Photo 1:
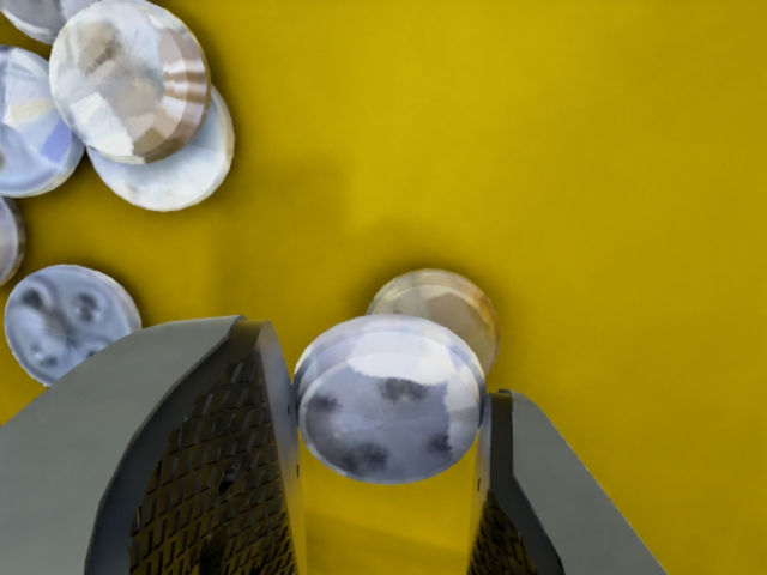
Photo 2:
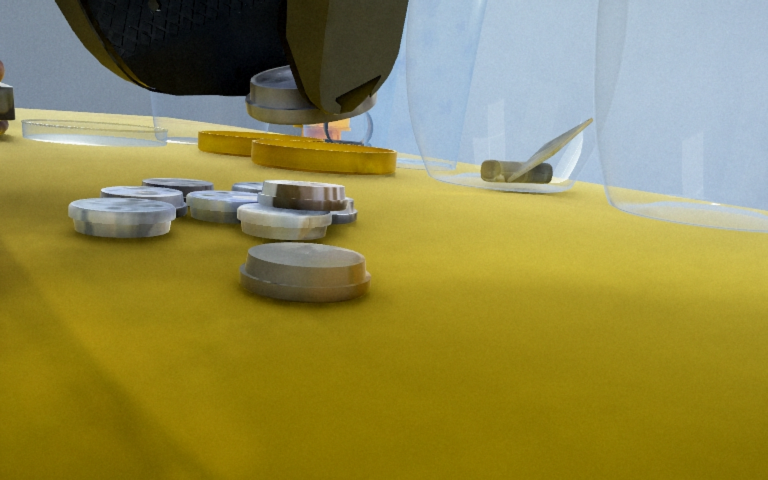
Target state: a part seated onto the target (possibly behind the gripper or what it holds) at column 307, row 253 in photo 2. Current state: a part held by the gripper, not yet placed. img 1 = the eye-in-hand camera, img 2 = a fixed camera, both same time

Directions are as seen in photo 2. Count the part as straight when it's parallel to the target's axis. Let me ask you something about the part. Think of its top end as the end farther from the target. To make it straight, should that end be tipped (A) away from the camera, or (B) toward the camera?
A
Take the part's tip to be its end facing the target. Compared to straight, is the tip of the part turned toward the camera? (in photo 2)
No
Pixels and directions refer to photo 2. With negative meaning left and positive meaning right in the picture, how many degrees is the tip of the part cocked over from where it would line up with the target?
9°
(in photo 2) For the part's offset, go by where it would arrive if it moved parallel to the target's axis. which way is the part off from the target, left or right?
left
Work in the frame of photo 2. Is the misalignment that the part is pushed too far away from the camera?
Yes
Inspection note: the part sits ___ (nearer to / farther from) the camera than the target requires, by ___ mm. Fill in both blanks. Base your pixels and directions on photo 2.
Farther from, 7 mm
